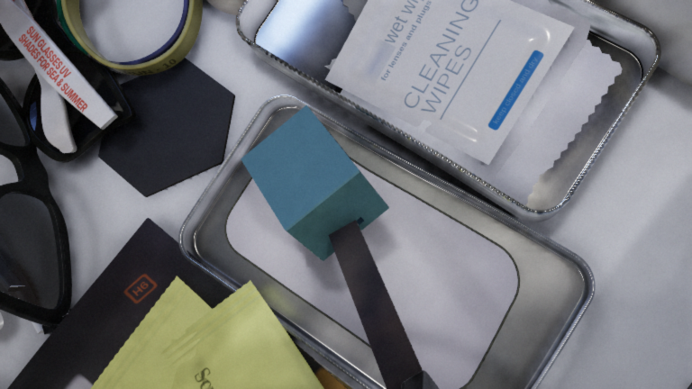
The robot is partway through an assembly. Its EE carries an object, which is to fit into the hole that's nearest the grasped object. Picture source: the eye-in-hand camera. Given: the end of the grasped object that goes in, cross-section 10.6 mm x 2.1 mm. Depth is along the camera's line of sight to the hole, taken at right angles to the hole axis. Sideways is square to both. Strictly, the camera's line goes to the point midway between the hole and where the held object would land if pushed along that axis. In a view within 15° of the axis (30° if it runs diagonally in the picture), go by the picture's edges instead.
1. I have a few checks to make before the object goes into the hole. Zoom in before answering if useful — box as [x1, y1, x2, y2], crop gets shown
[290, 190, 430, 330]
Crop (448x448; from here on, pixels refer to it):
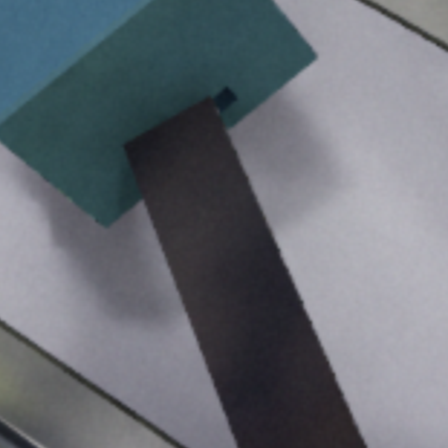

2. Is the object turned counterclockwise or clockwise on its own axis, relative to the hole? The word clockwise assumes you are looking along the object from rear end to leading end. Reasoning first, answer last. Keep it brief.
Across its leading end, its midline runs from (123, 145) to (213, 100)
Matched to the hole, that would run from (126, 148) to (211, 97)
So it's rolled about 7° clockwise
Answer: clockwise

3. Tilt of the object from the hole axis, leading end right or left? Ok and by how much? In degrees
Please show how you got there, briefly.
Leading end at (168, 122)
30 mm back along its center line: (269, 362)
If it were straight, that would be at (319, 335)
The difference has a component of 55.8 px left
At about 10.63 px/mm, that's 55.8 / 10.63 = 5.2 mm
Its rear end leans asin(5.2 / 30) = 10° that way, so its leading end points right
Answer: 10° right

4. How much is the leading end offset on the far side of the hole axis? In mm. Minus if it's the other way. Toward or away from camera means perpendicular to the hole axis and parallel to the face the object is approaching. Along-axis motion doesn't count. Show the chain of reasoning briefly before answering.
Leading end at (168, 122), hole at (190, 126)
Gap along the axis ≈ 0.4 mm
Pushed straight in, it lands at (166, 120)
Its miss has a component of 18.7 px closer to the camera
Scale that way ≈ 5.47 px/mm
Offset = 18.7 / 5.47 = 3.4 mm
Answer: -3.4

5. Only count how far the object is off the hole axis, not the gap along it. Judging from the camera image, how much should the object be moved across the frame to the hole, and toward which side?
1.6 mm toward the right

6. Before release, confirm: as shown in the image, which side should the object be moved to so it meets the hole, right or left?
Right

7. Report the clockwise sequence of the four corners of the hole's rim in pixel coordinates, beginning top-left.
(141, 155), (227, 86), (238, 98), (153, 166)

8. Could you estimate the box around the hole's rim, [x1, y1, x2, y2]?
[141, 86, 238, 166]

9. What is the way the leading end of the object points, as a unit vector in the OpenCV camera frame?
[-0.32, -0.71, 0.62]

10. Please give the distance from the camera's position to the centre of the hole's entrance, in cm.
20.4 cm
